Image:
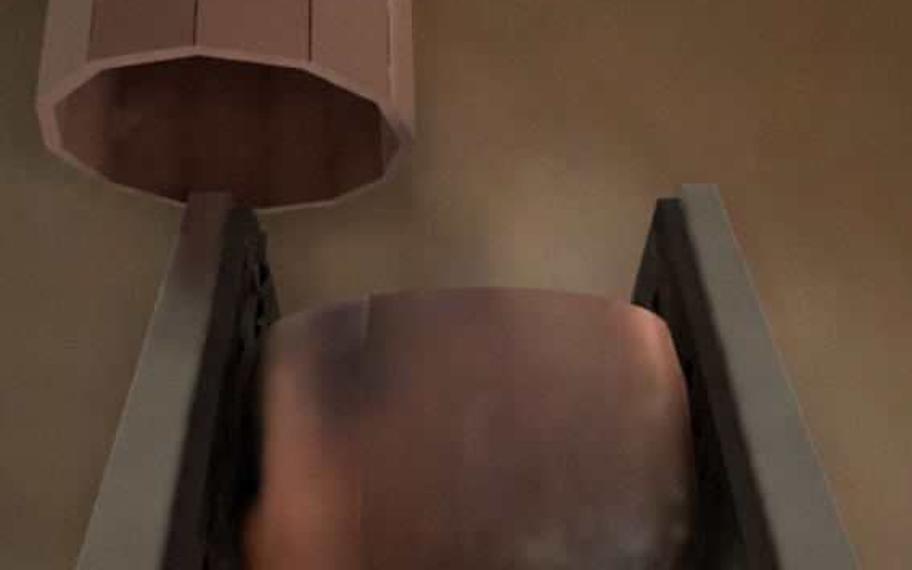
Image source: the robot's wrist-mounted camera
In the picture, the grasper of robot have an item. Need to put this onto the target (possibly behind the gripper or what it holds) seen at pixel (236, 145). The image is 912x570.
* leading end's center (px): (465, 348)
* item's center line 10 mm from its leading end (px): (467, 455)
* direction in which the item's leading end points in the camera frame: [-0.04, -0.94, 0.34]
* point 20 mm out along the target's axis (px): (228, 346)
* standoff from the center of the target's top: 20.4 mm
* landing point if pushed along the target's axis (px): (455, 154)
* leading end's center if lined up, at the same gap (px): (227, 351)

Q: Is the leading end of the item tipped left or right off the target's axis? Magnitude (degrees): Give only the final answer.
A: right, 1°

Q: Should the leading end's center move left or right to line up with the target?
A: left

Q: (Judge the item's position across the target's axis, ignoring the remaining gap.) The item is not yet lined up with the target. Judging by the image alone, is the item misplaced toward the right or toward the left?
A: Toward the right

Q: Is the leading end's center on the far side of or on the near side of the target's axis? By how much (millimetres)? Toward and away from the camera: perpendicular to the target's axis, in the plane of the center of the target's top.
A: far side, 1.3 mm

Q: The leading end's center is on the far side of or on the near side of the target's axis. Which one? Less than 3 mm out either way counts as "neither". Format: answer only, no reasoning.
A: neither
